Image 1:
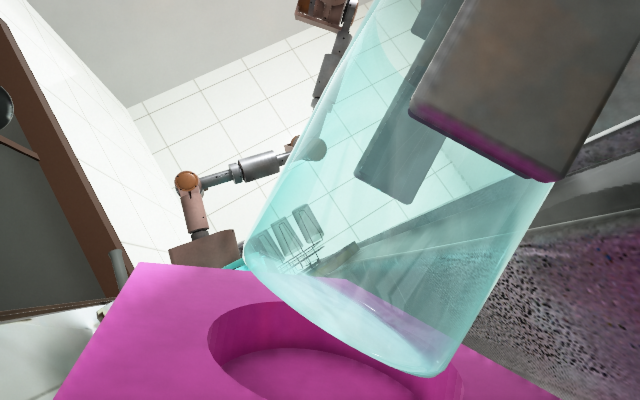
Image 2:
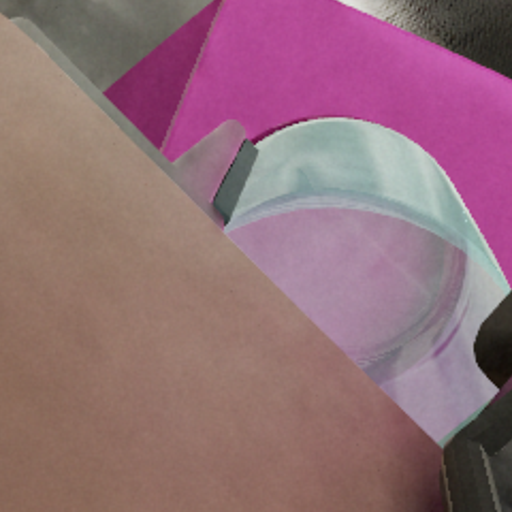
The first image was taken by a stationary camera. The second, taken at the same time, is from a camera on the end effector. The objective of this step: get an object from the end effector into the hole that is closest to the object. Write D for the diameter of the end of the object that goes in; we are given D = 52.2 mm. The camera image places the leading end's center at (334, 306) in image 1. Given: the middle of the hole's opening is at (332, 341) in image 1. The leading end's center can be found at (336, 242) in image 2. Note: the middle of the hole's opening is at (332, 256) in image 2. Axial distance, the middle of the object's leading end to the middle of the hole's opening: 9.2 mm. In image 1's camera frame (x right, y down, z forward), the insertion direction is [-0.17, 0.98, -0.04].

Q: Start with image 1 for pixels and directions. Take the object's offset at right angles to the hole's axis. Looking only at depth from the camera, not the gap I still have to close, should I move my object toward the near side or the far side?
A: Toward the far side.
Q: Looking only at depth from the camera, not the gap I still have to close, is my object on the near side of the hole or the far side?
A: It's on the near side.
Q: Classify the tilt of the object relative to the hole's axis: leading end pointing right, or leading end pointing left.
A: left
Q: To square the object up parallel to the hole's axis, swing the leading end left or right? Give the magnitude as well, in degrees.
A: 19.4° right
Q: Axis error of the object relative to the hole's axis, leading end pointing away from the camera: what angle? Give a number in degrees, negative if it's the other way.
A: -4.8
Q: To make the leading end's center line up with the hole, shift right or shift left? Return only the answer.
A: right
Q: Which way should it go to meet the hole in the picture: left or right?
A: Right
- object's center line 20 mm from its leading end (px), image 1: (375, 231)
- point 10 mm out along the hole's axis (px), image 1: (340, 300)
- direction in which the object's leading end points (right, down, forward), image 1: [-0.50, 0.86, -0.08]
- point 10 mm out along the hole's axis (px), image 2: (342, 259)
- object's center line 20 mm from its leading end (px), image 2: (335, 277)
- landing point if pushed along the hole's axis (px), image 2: (327, 241)
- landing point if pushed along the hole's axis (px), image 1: (327, 345)
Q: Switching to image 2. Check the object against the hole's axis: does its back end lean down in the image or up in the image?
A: down
